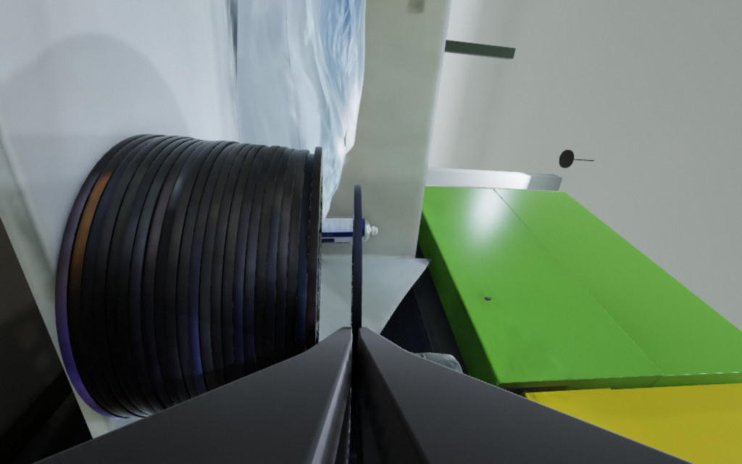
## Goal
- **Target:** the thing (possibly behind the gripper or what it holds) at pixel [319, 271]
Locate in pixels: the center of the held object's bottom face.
[351, 307]
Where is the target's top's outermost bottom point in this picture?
[316, 402]
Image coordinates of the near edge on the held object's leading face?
[352, 318]
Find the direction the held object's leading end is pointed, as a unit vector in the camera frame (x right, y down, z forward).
[-1.00, -0.02, -0.06]
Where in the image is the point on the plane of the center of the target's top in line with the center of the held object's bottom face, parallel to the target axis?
[318, 308]
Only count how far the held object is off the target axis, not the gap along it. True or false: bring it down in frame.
False
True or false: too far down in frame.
True
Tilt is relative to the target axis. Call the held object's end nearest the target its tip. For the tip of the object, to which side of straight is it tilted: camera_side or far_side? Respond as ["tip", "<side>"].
["tip", "far_side"]
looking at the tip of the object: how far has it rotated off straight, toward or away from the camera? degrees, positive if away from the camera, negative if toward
+5°
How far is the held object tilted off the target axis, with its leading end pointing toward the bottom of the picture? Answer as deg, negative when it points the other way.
-1
